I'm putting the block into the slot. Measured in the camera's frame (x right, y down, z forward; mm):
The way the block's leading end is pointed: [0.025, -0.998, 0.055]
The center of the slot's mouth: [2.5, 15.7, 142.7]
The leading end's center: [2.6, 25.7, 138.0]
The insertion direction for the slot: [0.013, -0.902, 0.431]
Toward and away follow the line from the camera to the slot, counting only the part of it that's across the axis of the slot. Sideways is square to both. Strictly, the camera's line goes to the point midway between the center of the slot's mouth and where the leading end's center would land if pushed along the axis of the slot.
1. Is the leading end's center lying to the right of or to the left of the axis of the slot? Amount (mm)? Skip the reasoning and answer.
Right, 0.2 mm
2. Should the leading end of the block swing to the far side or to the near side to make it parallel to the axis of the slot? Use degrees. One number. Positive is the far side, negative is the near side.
22
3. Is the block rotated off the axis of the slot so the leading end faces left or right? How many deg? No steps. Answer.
Right, 1°
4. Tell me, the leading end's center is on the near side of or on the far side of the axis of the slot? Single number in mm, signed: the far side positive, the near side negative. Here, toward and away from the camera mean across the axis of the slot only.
0.1
